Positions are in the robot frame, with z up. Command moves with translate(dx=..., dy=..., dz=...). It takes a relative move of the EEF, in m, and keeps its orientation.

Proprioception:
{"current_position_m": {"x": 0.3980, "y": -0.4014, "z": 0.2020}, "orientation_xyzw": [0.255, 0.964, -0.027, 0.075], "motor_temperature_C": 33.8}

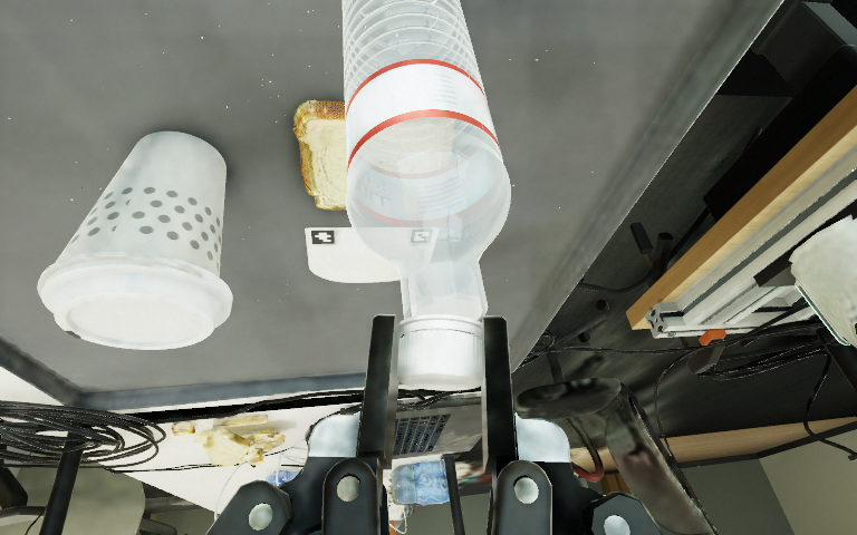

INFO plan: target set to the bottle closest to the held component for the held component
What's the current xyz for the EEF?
{"x": 0.3980, "y": -0.4014, "z": 0.2020}
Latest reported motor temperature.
33.8 C
